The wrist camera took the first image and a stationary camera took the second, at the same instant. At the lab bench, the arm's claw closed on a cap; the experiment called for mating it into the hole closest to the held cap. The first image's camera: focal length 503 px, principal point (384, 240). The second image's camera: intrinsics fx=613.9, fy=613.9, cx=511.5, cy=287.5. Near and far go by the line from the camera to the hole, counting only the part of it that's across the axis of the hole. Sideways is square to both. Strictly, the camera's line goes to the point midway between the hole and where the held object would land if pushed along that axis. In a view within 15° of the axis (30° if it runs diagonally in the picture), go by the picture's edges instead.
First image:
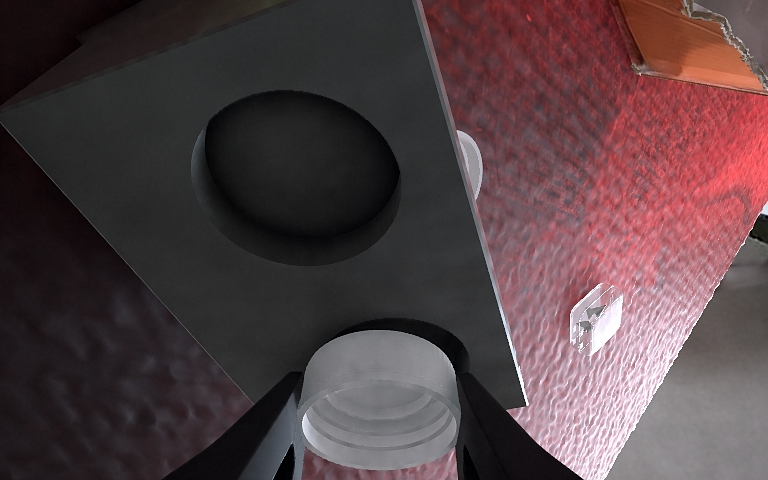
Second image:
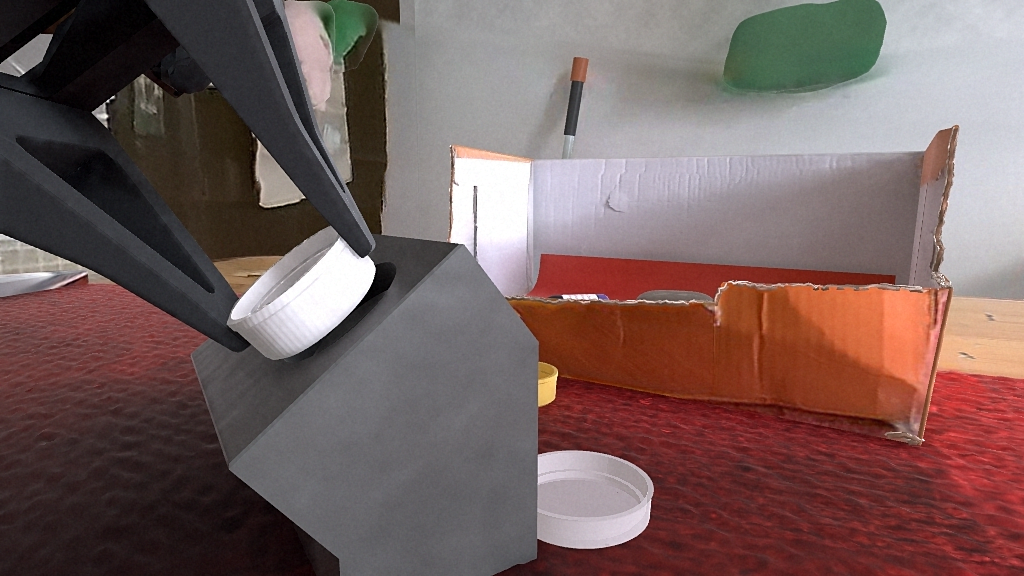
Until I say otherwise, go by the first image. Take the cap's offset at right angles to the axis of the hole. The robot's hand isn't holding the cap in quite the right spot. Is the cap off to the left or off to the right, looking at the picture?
It's off to the left.
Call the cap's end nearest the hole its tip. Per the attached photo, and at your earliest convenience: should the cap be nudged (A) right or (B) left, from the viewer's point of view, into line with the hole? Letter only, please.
A
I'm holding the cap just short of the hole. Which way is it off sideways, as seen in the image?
Left.
